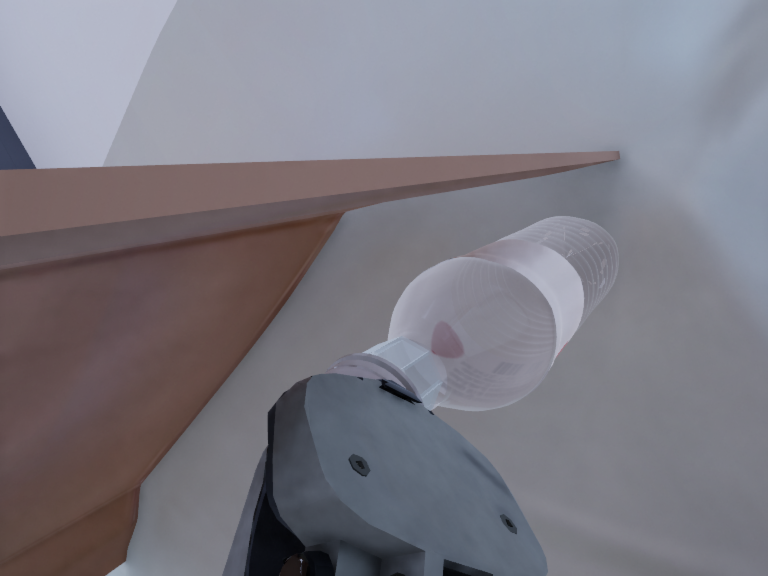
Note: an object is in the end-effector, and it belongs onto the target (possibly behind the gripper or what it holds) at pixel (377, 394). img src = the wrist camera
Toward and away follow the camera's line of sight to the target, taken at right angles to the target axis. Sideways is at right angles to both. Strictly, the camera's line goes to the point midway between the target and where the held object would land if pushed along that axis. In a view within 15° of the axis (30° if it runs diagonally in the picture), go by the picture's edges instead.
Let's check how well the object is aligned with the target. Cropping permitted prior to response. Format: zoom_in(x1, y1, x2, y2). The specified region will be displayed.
zoom_in(300, 310, 480, 490)
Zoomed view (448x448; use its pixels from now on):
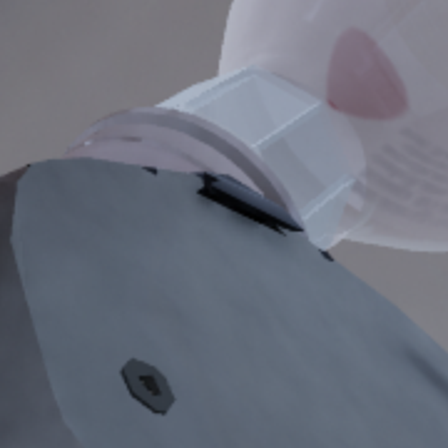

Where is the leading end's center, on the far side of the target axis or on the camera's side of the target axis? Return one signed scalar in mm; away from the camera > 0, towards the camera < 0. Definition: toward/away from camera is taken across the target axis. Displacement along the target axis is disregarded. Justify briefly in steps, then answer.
Leading end at (179, 239), target at (193, 209)
Gap along the axis ≈ 7.2 mm
Pushed straight on, it lands at (213, 215)
Its miss has a component of 13.3 px towards the camera
Scale that way ≈ 6.23 px/mm
Offset = 13.3 / 6.23 = 2.1 mm
Answer: -2.1

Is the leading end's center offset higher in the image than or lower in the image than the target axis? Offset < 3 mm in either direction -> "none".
none
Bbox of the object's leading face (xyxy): [58, 107, 313, 366]
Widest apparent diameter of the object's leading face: 292 px
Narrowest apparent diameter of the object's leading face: 216 px
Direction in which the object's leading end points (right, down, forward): [0.45, -0.30, 0.84]
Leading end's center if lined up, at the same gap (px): (159, 233)
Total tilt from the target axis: 8°
